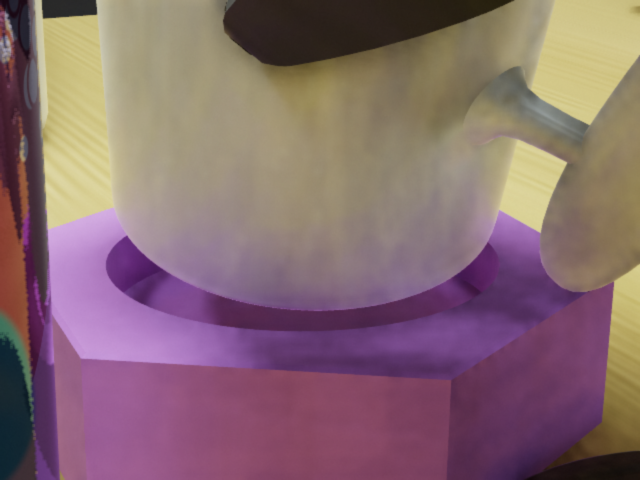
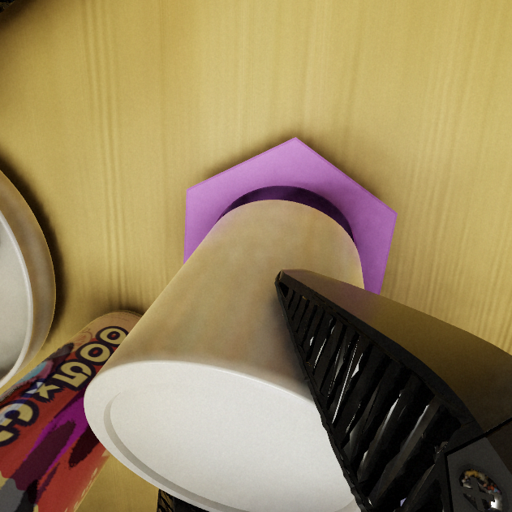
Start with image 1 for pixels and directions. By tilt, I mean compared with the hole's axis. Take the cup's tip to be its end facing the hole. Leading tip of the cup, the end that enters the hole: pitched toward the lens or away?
Away
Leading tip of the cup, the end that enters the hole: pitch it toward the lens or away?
Toward the lens
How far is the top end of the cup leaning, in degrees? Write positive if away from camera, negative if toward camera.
-18°
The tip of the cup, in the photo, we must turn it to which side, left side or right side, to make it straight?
right
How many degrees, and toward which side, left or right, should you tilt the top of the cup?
5 degrees, left
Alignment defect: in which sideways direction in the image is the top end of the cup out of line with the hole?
Right
